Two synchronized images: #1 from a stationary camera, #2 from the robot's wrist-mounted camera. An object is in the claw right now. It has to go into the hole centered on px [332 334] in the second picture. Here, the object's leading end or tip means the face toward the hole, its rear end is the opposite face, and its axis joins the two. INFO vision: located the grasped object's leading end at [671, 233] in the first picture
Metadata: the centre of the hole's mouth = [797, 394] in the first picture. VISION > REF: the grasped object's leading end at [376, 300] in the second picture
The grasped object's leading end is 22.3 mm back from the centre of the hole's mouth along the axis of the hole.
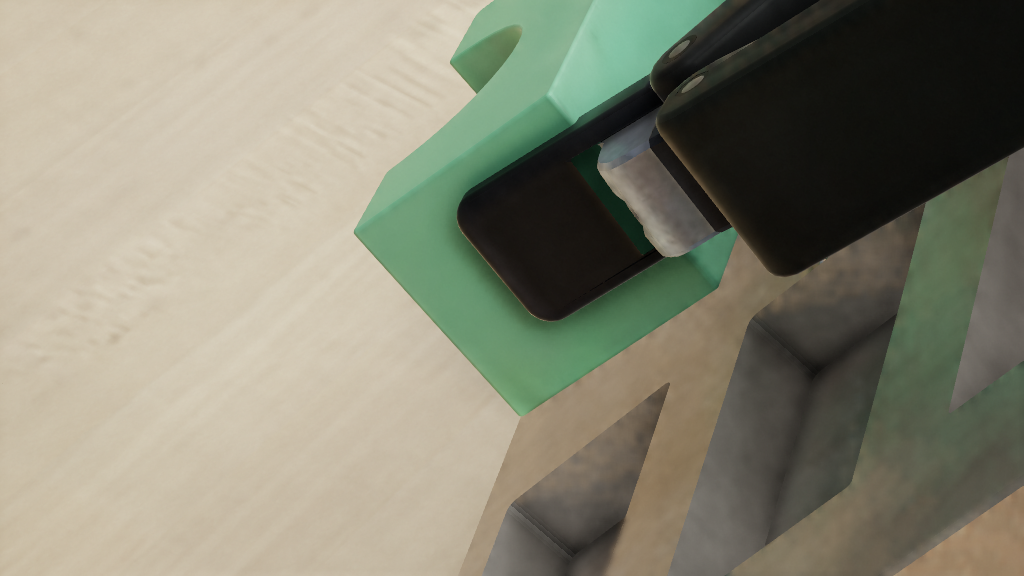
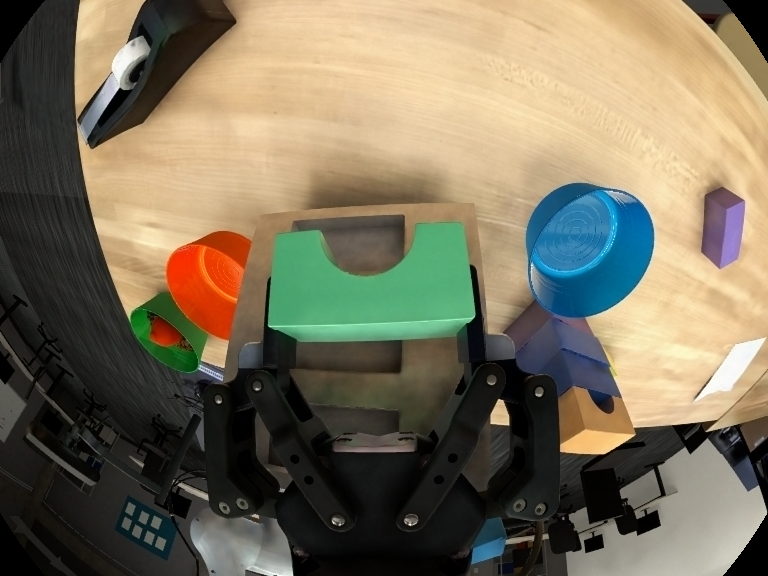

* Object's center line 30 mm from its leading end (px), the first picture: [542, 87]
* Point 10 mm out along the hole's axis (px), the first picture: [747, 350]
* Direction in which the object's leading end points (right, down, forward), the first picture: [0.65, 0.72, 0.24]
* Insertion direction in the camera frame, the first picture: [0.73, 0.64, 0.23]
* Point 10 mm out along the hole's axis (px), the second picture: [326, 329]
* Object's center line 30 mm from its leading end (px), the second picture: [368, 279]
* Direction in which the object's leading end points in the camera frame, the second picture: [0.08, 0.31, 0.95]
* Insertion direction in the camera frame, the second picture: [0.13, 0.40, 0.91]
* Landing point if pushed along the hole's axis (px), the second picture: [382, 315]
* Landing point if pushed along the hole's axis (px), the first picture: [777, 327]

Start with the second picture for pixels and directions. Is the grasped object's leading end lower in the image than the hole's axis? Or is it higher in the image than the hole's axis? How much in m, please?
Higher, 0.0098 m

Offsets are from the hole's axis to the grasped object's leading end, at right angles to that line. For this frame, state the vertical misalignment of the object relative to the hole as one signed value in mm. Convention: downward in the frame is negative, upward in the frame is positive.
+9.8 mm

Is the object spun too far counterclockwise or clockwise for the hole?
Counterclockwise

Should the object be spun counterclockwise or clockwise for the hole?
Clockwise

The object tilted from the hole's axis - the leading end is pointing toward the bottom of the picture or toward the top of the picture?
Up

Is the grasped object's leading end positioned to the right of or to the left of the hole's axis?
Right

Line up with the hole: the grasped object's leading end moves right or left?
Left

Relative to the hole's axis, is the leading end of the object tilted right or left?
Left
